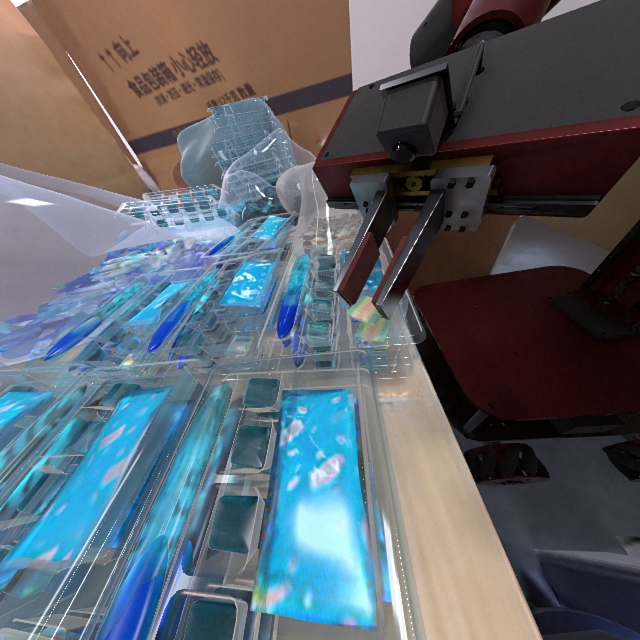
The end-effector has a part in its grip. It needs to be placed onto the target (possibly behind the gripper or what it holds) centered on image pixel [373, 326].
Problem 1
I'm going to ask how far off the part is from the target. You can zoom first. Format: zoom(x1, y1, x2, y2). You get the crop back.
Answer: zoom(310, 280, 410, 380)
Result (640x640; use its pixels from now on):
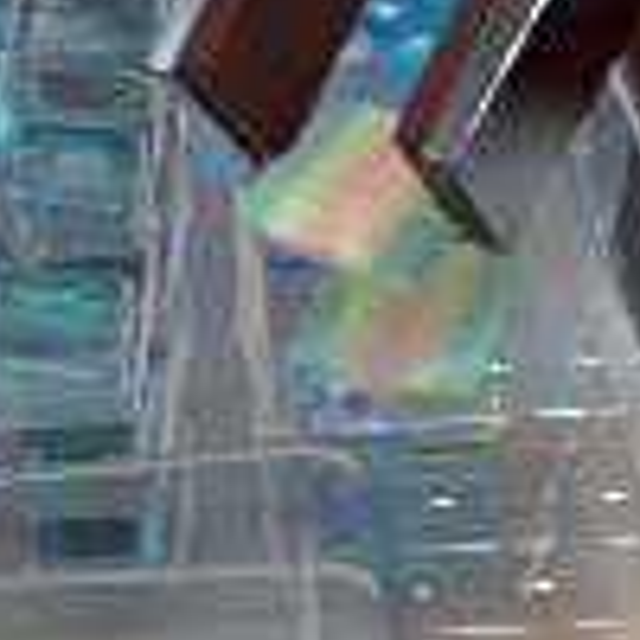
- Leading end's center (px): [370, 197]
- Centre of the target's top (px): [404, 299]
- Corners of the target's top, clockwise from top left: [341, 219], [521, 249], [477, 393], [284, 351]
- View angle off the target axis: 42°
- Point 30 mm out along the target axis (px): [402, 90]
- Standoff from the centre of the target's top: 1.60 cm
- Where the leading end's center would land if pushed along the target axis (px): [373, 300]

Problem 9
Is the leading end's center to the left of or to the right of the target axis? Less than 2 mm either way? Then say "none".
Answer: Left

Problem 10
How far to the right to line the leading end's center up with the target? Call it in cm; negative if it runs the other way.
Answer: 0.34

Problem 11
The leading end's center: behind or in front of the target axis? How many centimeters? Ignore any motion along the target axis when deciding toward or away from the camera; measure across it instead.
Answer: 0.00 cm

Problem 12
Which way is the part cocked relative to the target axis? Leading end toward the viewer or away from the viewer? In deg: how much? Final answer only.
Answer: 0°

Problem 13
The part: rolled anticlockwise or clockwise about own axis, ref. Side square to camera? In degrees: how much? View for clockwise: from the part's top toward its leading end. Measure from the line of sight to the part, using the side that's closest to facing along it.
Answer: 31° clockwise

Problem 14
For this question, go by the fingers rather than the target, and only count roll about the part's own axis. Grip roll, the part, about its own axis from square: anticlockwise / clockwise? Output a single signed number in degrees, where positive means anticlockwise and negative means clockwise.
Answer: 0

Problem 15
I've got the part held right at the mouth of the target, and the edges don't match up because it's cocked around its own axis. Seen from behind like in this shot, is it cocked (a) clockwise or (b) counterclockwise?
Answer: a

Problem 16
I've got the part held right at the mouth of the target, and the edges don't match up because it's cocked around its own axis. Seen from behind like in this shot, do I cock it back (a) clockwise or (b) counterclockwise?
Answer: b
